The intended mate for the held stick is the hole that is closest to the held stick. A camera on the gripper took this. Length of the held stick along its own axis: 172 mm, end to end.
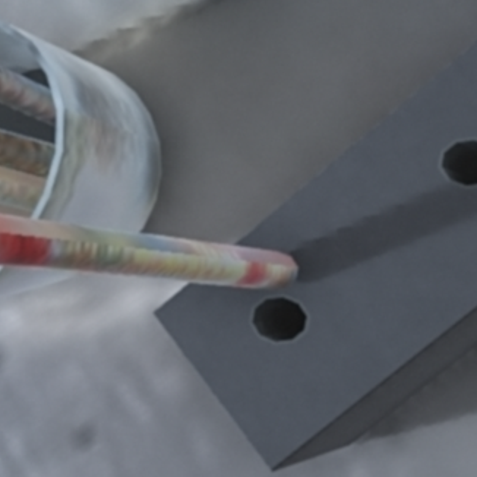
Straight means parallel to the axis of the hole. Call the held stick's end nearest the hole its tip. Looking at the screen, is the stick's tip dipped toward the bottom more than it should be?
Yes

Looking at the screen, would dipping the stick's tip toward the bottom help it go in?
No

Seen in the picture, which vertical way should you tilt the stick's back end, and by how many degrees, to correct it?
Down, 2°

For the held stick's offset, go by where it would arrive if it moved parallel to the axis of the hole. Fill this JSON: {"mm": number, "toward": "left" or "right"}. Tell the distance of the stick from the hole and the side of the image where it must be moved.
{"mm": 1, "toward": "left"}

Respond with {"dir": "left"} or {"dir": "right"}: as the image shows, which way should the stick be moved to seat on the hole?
{"dir": "left"}

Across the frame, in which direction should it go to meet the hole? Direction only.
left

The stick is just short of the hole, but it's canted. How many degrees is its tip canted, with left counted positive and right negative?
-7°

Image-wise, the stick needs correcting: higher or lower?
Lower
